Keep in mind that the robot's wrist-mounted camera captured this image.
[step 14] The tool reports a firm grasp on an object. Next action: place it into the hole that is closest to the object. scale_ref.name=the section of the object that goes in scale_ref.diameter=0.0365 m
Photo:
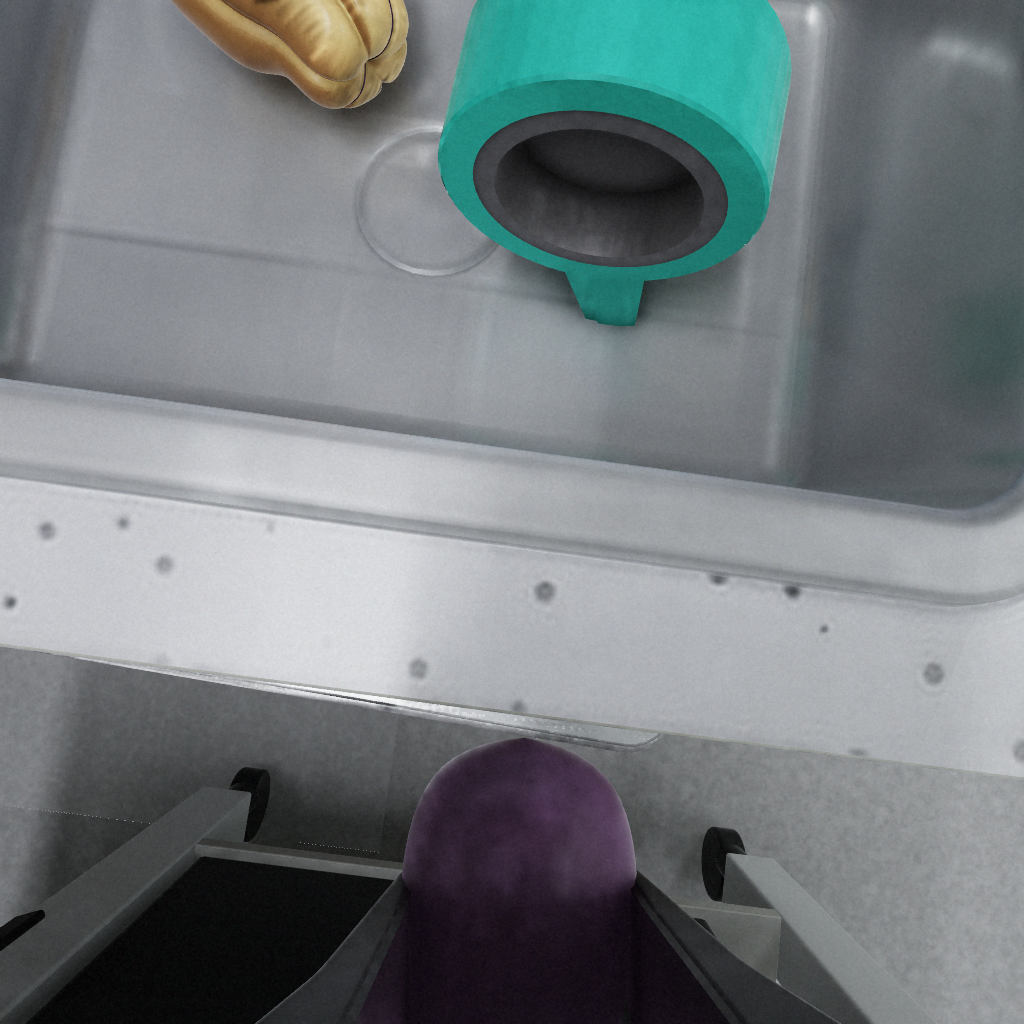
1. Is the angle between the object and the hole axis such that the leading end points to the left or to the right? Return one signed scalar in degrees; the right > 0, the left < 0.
-9

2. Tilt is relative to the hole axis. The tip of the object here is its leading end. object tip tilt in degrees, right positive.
-9

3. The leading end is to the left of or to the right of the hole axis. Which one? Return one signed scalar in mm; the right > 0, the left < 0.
6.4

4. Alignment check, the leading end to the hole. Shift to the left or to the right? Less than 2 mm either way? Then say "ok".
Left

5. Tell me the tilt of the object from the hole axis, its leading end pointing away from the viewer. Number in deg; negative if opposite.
2

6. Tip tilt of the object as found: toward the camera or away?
As found, the tip is tilted 2° away from the camera.

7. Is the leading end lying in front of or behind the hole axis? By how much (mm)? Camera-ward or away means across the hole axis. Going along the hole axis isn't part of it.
In front, 2.3 mm

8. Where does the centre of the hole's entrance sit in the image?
[596, 202]

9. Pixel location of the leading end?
[524, 737]

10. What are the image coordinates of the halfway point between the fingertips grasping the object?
[510, 887]

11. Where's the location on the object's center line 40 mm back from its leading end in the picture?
[514, 997]

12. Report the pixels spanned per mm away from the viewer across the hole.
3.1

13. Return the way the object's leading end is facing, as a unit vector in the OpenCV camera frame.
[0.05, -0.99, 0.14]

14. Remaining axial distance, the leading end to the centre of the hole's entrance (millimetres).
97.4 mm

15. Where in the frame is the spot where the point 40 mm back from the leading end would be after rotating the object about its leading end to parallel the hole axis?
[474, 985]

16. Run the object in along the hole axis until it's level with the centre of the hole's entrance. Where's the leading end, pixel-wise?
[632, 201]
